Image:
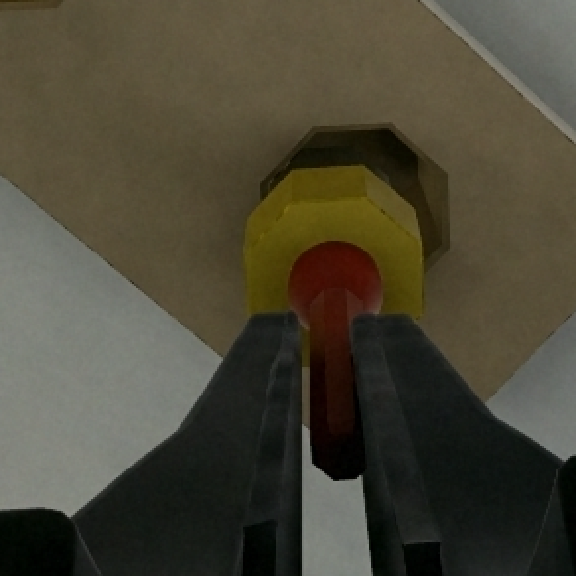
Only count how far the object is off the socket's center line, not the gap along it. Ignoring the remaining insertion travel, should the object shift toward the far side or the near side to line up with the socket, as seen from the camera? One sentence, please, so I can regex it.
It should shift toward the far side.

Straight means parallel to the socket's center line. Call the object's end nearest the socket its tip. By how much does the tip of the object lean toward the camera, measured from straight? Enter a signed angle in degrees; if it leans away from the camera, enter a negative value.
3°

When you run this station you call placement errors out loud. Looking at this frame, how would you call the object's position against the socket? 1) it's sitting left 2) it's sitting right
1

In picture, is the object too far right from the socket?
No
